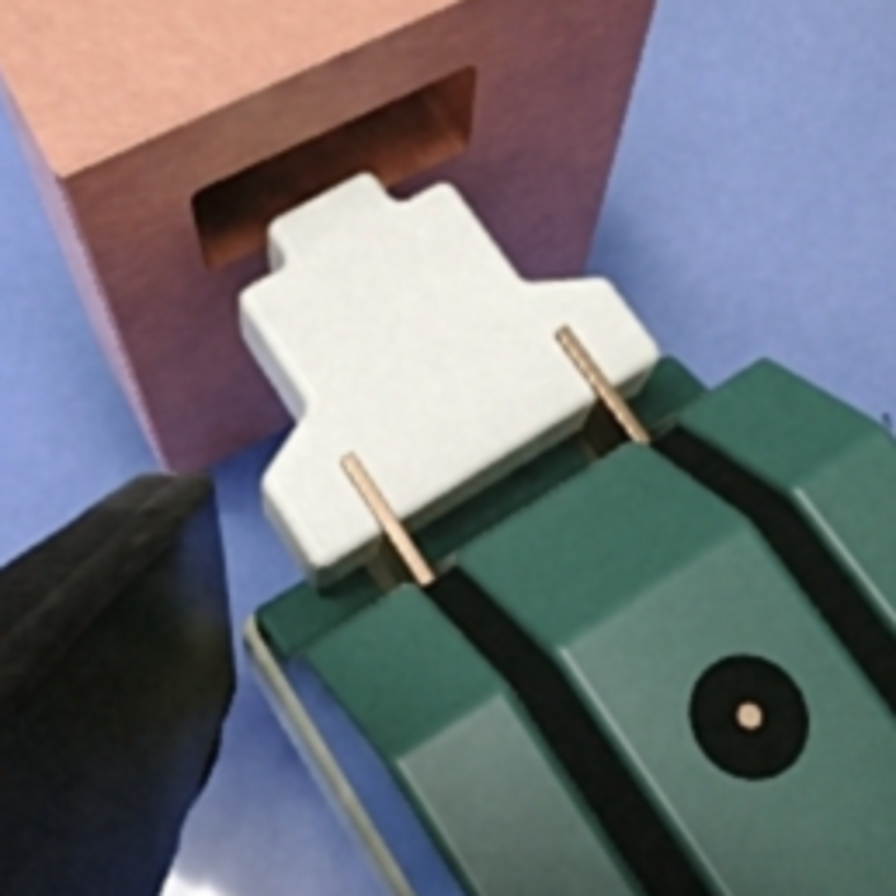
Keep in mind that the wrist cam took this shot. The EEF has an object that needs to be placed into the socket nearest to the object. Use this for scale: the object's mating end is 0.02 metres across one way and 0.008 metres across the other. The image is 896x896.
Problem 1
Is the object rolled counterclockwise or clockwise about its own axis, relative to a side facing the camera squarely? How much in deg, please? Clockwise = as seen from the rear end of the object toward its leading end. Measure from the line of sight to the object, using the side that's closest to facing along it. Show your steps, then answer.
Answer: Across its leading end, its midline runs from (264, 244) to (367, 189)
Square to the camera, that would run from (266, 250) to (366, 182)
So it's rolled about 16° clockwise
Answer: Clockwise, 16°

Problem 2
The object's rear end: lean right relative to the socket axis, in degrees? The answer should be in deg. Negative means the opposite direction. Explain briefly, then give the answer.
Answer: Leading end at (316, 216)
50 mm back along its center line: (679, 746)
If it were straight, that would be at (646, 767)
The difference has a component of 38.6 px right
At about 14.05 px/mm, that's 38.6 / 14.05 = 2.7 mm
Its rear end leans asin(2.7 / 50) = 3° that way, so its leading end points left
Answer: 3

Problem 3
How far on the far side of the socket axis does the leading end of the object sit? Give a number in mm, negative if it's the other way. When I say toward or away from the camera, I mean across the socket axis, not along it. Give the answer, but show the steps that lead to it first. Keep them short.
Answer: Leading end at (316, 216), socket at (339, 169)
Gap along the axis ≈ 2.5 mm
Pushed straight in, it lands at (302, 193)
Its miss has a component of 1.6 px to the far side
Scale that way ≈ 5.41 px/mm
Offset = 1.6 / 5.41 = 0.3 mm
Answer: 0.3

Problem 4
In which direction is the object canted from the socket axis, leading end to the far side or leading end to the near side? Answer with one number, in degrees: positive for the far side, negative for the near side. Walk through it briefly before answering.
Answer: If it were straight, the object would be seen about 64° from end-on
It's seen about 68° from end-on
Its rear end leans 68 - 64 = 4° to the far side, so its leading end points to the near side
Answer: -4
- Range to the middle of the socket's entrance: 12.9 cm
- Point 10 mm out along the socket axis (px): (397, 263)
